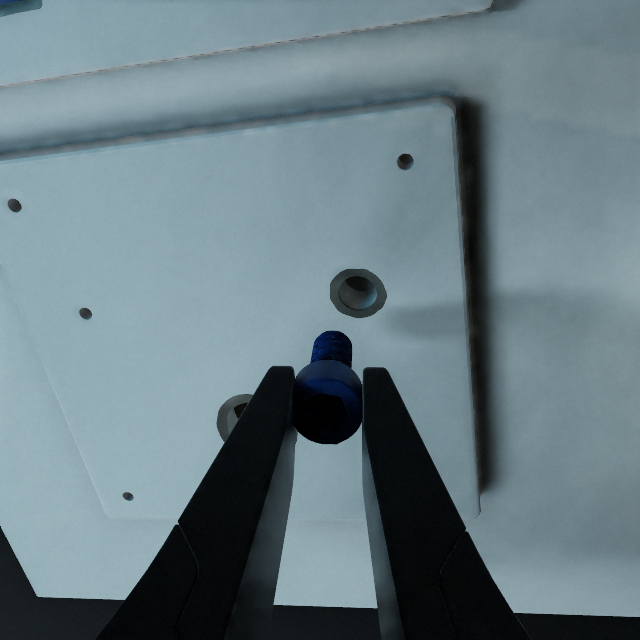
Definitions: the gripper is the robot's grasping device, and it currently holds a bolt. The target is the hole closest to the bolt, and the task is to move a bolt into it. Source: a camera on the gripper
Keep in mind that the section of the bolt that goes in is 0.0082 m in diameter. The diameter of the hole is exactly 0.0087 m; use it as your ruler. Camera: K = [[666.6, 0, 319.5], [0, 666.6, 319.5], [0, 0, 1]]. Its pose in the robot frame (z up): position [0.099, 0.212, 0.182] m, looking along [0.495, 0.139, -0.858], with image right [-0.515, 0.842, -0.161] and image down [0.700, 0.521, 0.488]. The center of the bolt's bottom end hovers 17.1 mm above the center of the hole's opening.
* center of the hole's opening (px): x=357, y=293
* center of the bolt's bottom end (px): x=332, y=347
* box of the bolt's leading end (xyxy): [313, 329, 352, 365]
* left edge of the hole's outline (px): x=338, y=288
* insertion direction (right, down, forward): [0.16, -0.49, 0.86]
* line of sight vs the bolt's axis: 22 deg
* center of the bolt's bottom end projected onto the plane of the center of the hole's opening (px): x=343, y=309
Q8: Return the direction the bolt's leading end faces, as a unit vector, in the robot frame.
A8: [0.20, 0.00, -0.98]
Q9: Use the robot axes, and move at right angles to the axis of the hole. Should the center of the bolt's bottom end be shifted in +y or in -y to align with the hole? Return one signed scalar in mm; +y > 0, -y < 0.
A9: 0.5
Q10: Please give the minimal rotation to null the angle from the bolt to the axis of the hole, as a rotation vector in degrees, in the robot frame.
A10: [0, 11, 0]
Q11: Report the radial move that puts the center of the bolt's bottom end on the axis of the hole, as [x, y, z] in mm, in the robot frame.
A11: [-5.2, 0.5, 0.0]
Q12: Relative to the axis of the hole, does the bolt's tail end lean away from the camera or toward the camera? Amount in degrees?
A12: toward, 11 deg
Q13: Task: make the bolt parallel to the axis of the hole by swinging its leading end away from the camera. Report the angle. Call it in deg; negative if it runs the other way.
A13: -11
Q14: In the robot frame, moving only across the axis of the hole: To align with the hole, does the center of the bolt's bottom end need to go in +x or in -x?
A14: -x
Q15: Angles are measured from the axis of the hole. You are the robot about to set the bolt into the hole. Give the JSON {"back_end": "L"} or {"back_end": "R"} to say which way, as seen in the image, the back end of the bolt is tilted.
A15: {"back_end": "R"}
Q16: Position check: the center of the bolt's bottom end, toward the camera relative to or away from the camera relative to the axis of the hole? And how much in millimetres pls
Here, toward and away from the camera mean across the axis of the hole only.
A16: away, 4.8 mm
